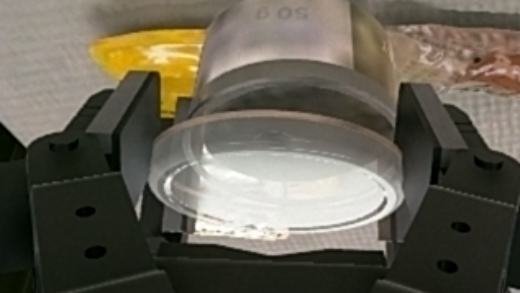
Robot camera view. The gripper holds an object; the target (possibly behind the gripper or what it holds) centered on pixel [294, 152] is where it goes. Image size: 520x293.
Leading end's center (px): (278, 166)
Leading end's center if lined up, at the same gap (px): (294, 178)
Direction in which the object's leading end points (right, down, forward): [0.04, -0.81, 0.59]
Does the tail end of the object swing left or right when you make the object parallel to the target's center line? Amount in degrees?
2° right
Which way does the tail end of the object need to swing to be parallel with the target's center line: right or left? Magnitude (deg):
2° right
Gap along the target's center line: 7.4 mm
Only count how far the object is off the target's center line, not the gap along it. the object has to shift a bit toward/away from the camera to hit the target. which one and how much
away, 5.5 mm
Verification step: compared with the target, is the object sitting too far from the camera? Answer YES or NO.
NO
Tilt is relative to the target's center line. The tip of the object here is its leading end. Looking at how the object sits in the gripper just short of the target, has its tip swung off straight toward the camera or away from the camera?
Its tip has swung 10° toward the camera.
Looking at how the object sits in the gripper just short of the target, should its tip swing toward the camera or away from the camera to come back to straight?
Its tip should swing 10° away from the camera.
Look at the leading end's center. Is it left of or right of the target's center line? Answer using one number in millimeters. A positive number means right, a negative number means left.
-4.1
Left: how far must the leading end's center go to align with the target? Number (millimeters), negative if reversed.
-4.1
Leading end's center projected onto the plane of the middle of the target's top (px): (279, 140)
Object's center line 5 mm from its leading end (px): (277, 185)
